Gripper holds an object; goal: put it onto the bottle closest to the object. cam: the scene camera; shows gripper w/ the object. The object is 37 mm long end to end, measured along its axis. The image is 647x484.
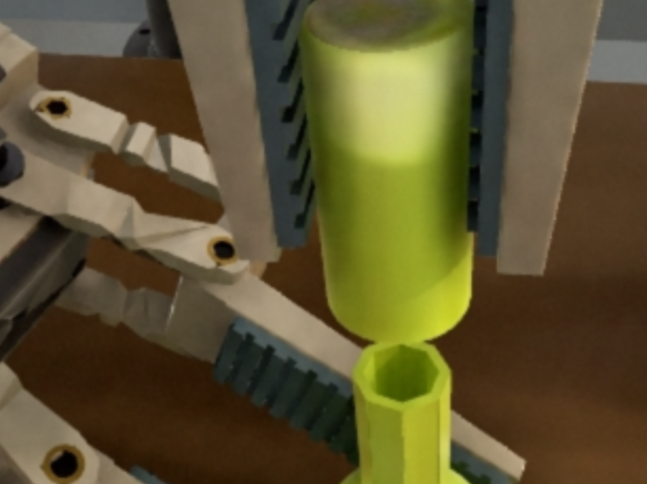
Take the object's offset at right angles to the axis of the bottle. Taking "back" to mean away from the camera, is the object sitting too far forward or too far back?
too far forward
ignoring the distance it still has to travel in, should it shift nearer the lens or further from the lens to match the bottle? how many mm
further from the lens, 3 mm
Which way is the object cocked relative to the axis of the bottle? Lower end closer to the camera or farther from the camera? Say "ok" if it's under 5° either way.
ok
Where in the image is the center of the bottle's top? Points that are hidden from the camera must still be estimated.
(401, 371)
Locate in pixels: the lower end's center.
(398, 296)
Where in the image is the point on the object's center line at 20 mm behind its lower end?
(392, 158)
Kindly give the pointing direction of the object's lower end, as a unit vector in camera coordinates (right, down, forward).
[0.13, 0.78, 0.61]
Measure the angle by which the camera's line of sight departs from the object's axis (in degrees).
46
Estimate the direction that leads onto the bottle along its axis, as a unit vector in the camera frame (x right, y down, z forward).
[0.12, 0.77, 0.62]
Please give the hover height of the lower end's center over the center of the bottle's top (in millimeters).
17
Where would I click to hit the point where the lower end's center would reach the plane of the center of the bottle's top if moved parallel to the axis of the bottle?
(400, 390)
